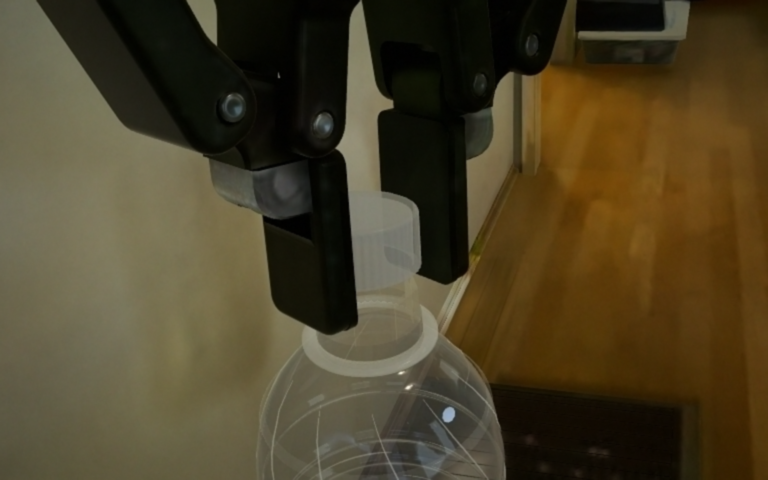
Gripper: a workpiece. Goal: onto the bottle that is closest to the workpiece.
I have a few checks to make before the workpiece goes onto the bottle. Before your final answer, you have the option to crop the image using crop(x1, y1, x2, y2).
crop(270, 160, 470, 360)
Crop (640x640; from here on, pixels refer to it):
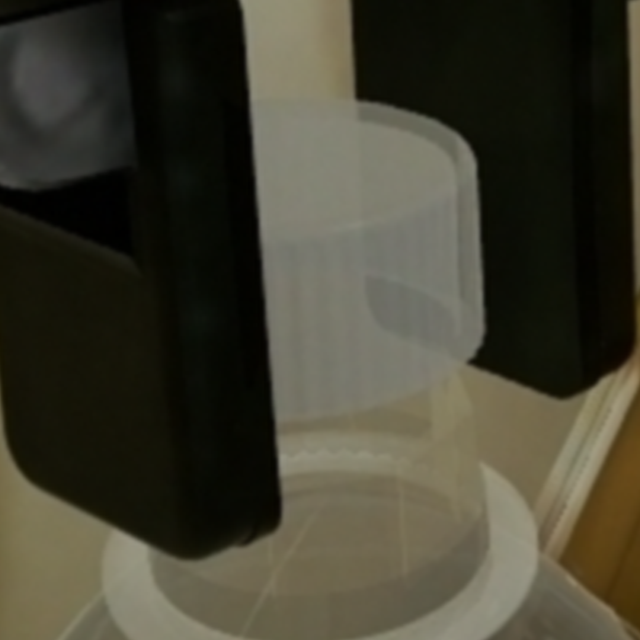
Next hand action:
Tilt the workpiece's upper end 7 deg to the near side, pivoting on its bottom. Move the workpiece 1.6 mm right and 1.5 mm to the near side. Then guide it straight on.
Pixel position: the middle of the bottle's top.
(306,400)
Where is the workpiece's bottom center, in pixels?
(277,337)
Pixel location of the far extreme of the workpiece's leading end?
(271,262)
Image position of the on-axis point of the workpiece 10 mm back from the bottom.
(270,204)
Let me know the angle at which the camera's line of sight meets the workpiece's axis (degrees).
67 deg
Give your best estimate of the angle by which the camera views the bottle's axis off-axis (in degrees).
59 deg
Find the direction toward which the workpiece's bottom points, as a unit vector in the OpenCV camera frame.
[0.04, 0.93, 0.36]
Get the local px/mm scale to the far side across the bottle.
7.3
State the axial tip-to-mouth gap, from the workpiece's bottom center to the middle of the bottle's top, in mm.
4.5 mm
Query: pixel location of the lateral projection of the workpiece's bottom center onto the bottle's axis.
(302,345)
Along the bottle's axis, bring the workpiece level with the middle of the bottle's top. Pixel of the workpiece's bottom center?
(282,391)
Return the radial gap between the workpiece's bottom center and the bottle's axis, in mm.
2.2 mm
